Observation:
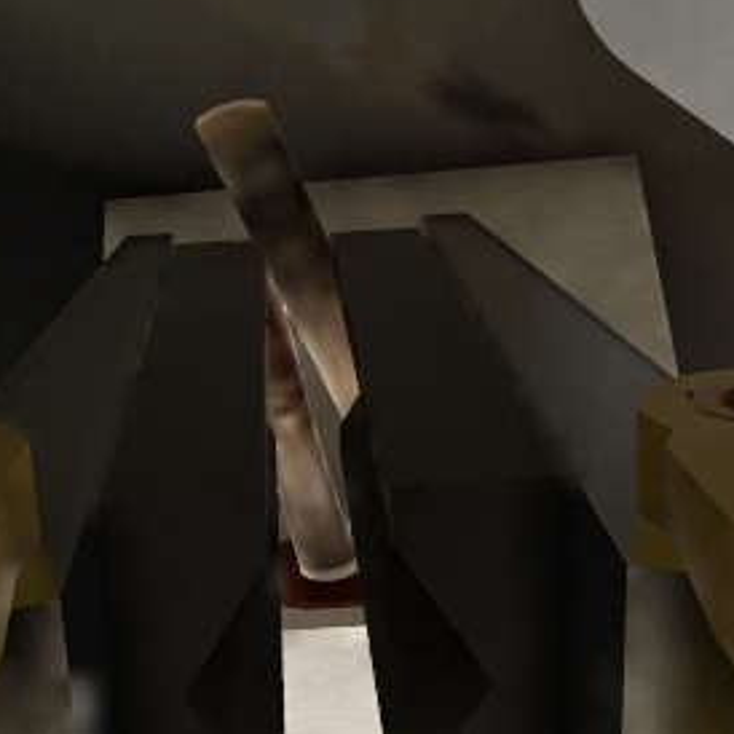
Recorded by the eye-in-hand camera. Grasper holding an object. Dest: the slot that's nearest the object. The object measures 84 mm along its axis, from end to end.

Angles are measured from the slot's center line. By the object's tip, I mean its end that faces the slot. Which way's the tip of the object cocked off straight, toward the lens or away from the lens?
Away
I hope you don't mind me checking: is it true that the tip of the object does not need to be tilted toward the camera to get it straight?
No
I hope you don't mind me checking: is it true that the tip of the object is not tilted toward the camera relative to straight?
Yes
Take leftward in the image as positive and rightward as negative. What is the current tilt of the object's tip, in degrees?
-8°
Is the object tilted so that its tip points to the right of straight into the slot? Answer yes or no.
yes
